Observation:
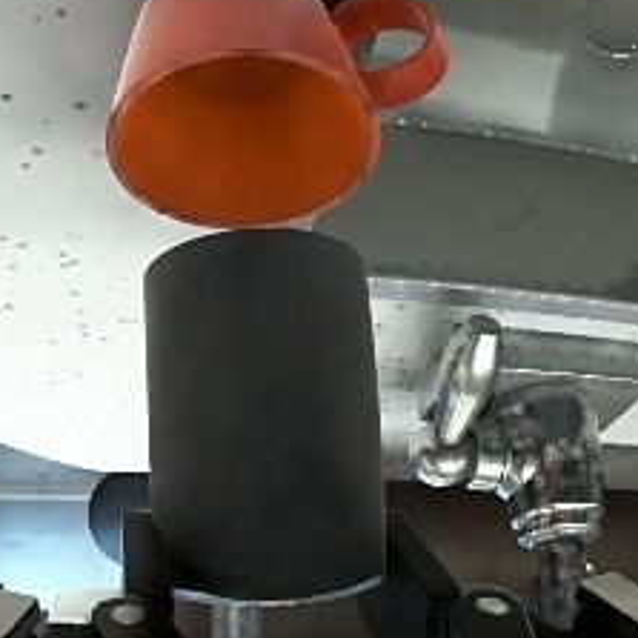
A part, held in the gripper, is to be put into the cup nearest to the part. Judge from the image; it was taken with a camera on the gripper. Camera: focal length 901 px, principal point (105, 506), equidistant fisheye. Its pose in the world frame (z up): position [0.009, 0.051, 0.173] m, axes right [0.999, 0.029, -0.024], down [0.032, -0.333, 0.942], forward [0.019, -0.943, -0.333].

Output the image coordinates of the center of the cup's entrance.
(244, 149)
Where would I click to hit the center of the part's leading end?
(254, 274)
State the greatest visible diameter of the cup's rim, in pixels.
254 px
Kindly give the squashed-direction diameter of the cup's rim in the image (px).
167 px
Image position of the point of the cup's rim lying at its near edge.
(235, 56)
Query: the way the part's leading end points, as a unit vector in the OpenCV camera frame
[-0.02, -0.99, 0.15]
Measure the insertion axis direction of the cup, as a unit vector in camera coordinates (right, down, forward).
[0.02, -0.94, 0.33]
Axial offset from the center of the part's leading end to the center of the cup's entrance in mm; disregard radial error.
31.9 mm
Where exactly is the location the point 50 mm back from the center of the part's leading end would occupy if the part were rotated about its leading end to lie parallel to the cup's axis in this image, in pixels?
(267, 521)
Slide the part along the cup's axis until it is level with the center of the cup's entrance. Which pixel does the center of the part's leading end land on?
(244, 151)
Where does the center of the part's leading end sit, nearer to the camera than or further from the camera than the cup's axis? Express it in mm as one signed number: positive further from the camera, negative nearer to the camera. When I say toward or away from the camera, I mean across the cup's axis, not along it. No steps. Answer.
0.7
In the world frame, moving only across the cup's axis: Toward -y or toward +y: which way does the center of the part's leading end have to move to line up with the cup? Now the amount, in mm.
+y, 0.7 mm
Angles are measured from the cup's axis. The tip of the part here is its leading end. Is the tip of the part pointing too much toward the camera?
Yes
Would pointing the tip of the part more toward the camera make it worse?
Yes
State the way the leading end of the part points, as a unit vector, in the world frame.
[-0.05, 0.19, -0.98]
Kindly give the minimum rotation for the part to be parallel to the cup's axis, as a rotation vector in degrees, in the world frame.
[-11, -3, 0]
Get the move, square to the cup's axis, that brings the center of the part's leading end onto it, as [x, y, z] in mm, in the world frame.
[-0.3, 0.7, 0.0]
